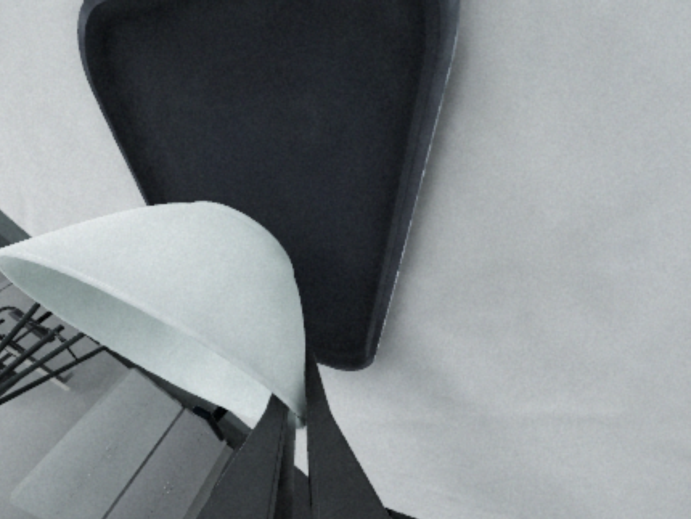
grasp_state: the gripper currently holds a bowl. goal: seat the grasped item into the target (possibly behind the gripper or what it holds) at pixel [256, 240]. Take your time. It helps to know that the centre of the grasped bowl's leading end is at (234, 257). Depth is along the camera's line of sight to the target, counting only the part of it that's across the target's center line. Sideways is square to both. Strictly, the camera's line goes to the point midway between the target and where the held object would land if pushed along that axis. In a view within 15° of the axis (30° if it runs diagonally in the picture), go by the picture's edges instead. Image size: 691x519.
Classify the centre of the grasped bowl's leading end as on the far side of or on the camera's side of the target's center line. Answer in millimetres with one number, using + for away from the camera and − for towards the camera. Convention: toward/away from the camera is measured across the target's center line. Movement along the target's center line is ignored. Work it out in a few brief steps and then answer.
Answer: Leading end at (234, 257), target at (256, 240)
Gap along the axis ≈ 28.1 mm
Pushed straight in, it lands at (262, 227)
Its miss has a component of 14.3 px towards the camera
Scale that way ≈ 1.28 px/mm
Offset = 14.3 / 1.28 = 11.2 mm
=> -11.2
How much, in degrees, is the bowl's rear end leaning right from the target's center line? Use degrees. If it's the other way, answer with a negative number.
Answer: 8
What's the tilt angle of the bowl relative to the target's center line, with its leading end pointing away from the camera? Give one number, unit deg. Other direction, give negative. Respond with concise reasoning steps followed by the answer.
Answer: If it were straight, the bowl would be seen about 52° from end-on
It's seen about 59° from end-on
Its rear end leans 59 - 52 = 7° away from the camera, so its leading end points towards the camera
=> -7
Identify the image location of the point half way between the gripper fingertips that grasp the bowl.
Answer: (301, 360)
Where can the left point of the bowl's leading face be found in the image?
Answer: (175, 214)
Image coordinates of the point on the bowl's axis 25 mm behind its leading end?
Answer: (207, 298)
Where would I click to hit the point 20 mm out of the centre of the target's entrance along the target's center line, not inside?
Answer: (237, 261)
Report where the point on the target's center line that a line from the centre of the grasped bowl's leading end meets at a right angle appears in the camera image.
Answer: (229, 270)
